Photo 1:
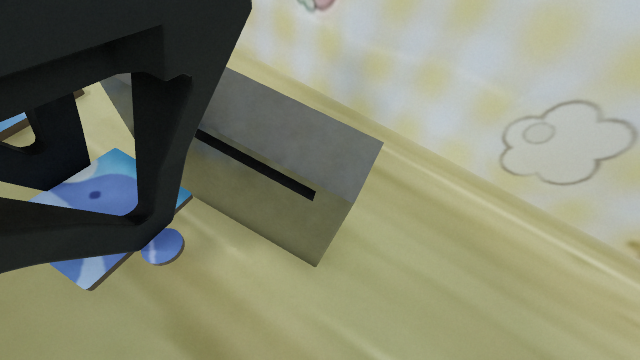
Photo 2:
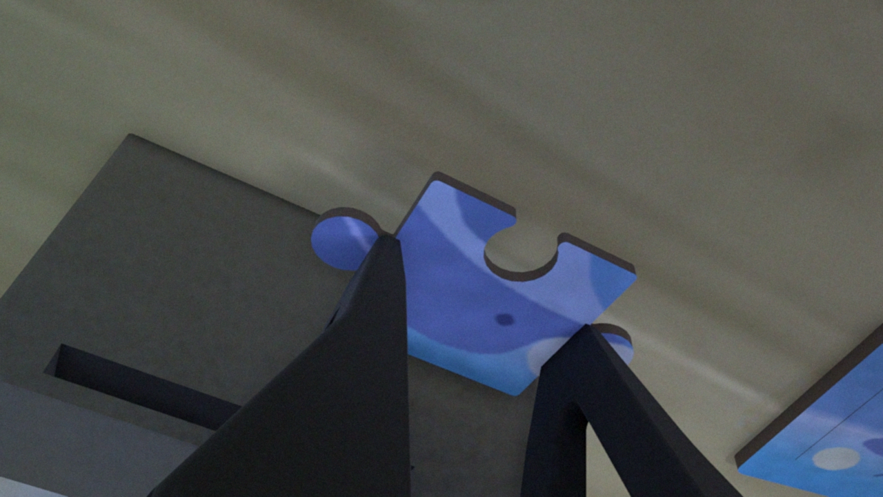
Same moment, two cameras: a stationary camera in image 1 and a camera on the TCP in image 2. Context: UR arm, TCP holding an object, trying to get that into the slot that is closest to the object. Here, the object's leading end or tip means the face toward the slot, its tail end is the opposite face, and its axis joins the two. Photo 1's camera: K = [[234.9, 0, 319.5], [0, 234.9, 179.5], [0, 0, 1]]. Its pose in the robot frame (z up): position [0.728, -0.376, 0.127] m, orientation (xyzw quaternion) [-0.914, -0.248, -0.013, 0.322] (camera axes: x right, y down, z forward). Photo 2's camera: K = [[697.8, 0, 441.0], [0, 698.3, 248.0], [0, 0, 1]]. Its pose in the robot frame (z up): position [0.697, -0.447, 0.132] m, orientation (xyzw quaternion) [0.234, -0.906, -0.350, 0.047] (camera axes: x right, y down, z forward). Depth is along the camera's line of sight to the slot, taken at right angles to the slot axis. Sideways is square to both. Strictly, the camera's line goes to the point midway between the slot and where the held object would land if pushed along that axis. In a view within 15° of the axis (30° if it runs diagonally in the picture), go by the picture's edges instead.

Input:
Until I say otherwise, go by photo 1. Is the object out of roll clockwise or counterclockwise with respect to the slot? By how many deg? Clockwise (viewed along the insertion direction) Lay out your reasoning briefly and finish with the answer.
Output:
Across its leading end, its midline runs from (117, 149) to (193, 195)
Matched to the slot, that would run from (116, 149) to (193, 195)
So it's rolled about 0°
Answer: 0°
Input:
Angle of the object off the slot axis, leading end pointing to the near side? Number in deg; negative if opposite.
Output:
1
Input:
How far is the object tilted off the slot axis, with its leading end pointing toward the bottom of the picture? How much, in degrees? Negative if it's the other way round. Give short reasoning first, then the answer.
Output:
Leading end at (154, 171)
20 mm back along its center line: (104, 208)
If it were straight, that would be at (104, 208)
The difference has a component of 0.1 px toward the top of the picture
At about 3.27 px/mm, that's 0.1 / 3.27 = 0.0 mm
Its tail end leans asin(0.0 / 20) = 0° that way
Answer: 0
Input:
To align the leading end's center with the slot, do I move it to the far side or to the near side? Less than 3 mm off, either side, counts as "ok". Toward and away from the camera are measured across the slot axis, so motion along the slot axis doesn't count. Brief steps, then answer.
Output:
Photo 1: leading end at (154, 171), slot at (230, 151)
Photo 2: leading end at (431, 357), slot at (244, 423)
Let g be the gap along the axis, d the offset away from photo 1's camera, and s the offset downward in photo 1
s ≈ -11.4 mm
In photo 1 it looks 26.8 mm out along the axis: 0.88 g + 0.47 d + 0.03 s = 26.8
In photo 2 it looks 25.3 mm across the axis (right is positive): 0.47 d - 0.88 s = 25.3
Solving: g = 13.5 mm, d = 32.5 mm
Answer: Near side
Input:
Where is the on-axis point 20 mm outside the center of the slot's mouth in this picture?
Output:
(186, 191)
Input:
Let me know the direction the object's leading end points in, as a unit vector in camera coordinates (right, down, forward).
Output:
[0.46, -0.67, 0.58]
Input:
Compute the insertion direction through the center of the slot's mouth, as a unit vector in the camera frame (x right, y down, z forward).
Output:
[0.44, -0.67, 0.60]
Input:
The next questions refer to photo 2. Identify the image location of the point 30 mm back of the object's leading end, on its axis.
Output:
(510, 261)
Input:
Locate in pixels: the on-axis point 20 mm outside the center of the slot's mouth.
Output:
(279, 363)
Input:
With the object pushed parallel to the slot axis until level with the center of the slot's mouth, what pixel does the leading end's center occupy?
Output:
(402, 392)
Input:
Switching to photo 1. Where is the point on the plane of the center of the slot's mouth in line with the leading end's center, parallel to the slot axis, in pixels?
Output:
(180, 151)
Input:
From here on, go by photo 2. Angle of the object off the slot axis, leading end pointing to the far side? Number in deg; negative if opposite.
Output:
-1
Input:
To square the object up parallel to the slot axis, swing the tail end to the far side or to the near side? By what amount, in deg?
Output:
Near side, 1°
